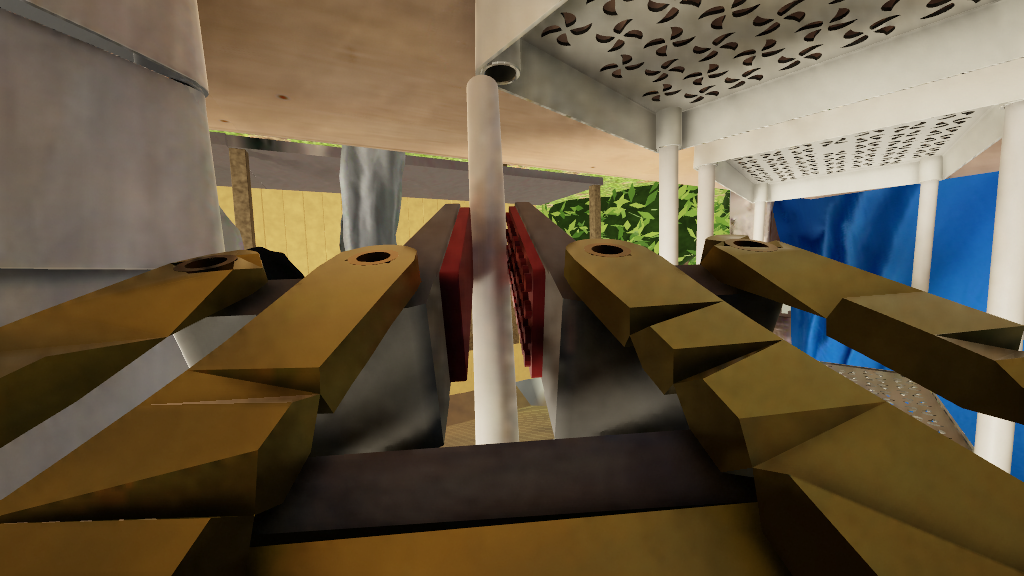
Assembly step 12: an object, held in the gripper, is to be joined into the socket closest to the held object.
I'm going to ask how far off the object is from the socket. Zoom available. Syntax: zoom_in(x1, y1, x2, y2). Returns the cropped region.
zoom_in(370, 0, 550, 180)
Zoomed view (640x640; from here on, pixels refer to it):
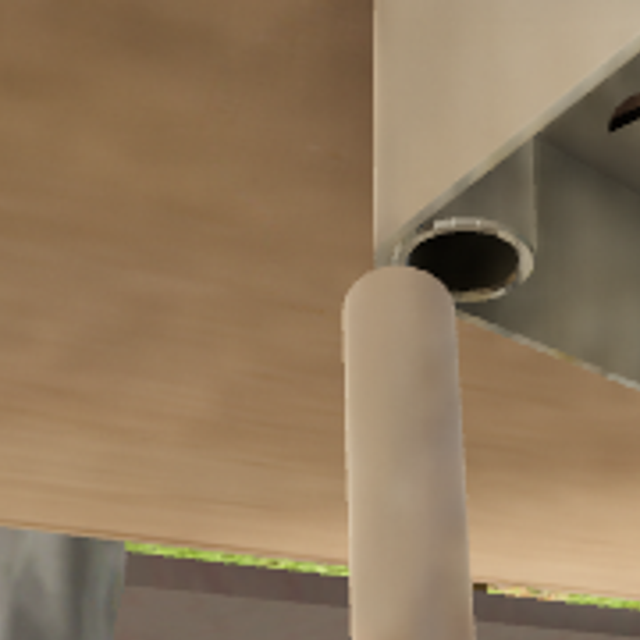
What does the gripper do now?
Swing the object's rear end 21° away from the camera, pivoting on its leading end. Move the object 0.0073 m right and 0.0048 m away from the camera. Then guide it straight in.
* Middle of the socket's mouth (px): [464, 265]
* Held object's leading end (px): [399, 313]
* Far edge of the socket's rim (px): [463, 294]
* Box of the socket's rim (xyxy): [409, 232, 519, 294]
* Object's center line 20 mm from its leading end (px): [406, 464]
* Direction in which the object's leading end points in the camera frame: [-0.06, -0.96, 0.29]
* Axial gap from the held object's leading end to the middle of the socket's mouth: 0.0076 m
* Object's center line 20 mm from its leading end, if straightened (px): [406, 501]
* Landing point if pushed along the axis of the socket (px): [396, 240]
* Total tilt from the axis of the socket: 21°
